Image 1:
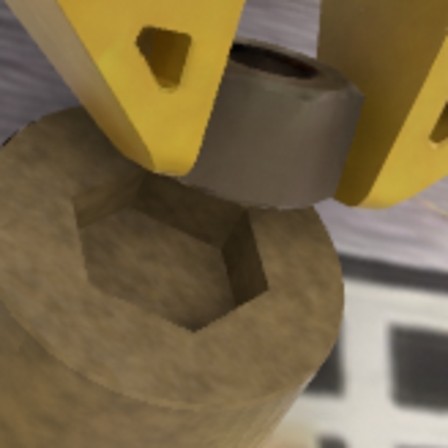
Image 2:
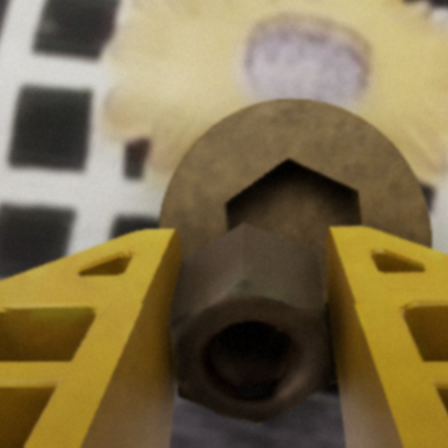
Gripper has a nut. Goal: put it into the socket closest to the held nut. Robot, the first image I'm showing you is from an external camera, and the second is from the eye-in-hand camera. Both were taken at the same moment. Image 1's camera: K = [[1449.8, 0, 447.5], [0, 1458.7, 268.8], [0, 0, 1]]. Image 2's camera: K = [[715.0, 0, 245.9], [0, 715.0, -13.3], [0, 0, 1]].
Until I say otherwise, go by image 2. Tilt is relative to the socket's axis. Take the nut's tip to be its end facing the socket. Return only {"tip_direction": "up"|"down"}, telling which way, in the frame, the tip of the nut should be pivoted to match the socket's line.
{"tip_direction": "down"}
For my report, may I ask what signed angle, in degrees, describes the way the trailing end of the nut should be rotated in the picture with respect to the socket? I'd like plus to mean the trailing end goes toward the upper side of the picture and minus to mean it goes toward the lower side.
+29°
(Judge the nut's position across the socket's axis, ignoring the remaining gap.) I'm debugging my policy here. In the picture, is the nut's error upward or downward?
Downward
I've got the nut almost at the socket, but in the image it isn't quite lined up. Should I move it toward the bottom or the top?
top
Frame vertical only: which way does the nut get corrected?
Toward the top
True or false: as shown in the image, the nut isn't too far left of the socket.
False
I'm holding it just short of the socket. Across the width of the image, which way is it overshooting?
To the left.
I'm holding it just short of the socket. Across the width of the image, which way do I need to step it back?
To the right.
